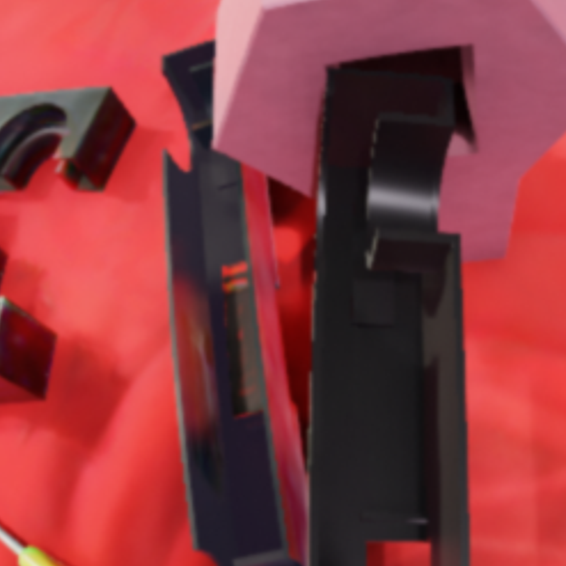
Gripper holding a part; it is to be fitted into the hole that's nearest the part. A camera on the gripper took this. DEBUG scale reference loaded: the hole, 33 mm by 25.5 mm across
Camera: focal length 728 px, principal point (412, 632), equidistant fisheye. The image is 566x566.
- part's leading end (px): (380, 123)
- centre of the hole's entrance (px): (408, 111)
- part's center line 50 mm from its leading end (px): (378, 355)
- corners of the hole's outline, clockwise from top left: (323, 65), (473, 44), (478, 153), (356, 170)
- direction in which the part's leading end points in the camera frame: [-0.01, -1.00, 0.03]
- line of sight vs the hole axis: 48°
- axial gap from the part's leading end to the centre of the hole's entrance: 2.7 mm
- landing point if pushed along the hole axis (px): (379, 113)
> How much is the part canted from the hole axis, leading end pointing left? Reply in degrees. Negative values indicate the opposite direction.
-6
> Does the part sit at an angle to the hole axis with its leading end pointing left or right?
right
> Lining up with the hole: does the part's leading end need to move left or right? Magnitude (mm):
right, 5.4 mm
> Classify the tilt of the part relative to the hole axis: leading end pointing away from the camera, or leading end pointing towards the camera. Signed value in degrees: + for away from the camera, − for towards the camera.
1
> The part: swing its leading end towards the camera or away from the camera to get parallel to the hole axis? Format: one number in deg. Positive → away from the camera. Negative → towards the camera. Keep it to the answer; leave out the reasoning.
-1
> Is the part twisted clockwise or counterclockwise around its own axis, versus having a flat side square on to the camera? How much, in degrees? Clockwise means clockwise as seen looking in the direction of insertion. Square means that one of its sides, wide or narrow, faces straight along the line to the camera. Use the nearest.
clockwise, 6°
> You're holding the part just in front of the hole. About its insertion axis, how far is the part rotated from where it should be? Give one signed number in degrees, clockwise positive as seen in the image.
+14°
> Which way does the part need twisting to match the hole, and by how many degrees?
Counterclockwise, 14°
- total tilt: 6°
